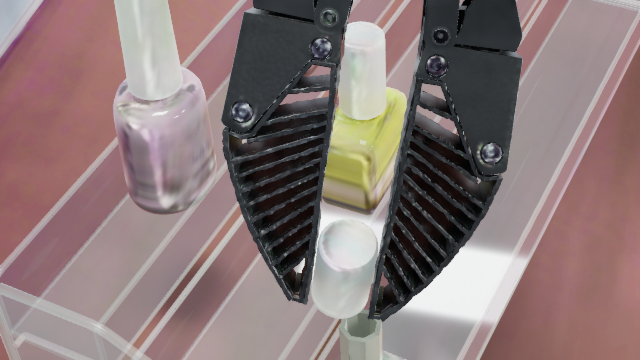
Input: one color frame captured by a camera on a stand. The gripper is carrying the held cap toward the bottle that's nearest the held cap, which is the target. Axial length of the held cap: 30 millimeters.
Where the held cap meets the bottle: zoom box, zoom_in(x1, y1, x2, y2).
zoom_in(190, 110, 440, 360)
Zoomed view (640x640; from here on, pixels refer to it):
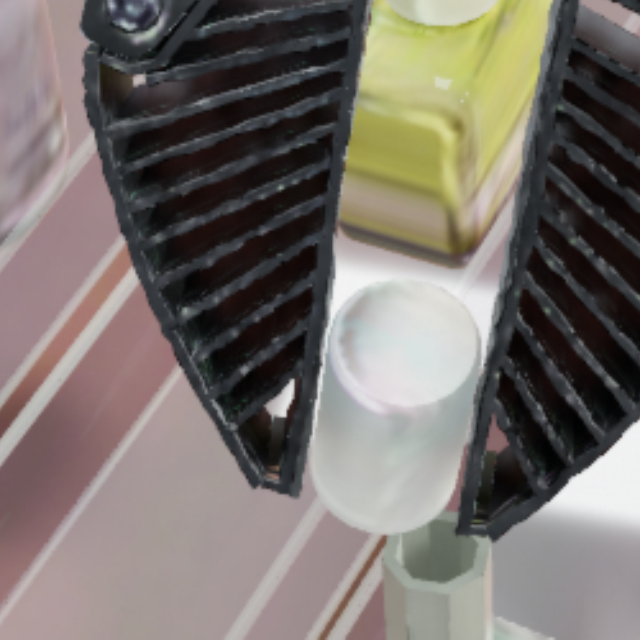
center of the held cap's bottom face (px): (384, 466)
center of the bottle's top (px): (436, 550)
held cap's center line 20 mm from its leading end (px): (398, 385)
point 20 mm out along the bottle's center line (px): (432, 431)
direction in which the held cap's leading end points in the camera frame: [-0.06, 0.50, 0.86]
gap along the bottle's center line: 8 mm
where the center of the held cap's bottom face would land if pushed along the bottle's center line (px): (386, 514)
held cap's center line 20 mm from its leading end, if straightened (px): (377, 342)

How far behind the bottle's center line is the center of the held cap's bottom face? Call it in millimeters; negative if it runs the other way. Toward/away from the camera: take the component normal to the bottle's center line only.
5

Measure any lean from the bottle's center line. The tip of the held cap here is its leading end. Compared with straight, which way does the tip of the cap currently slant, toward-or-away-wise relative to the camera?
Away from the camera

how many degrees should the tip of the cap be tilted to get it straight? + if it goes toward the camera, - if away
+16°

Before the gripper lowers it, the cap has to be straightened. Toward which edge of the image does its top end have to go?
Left
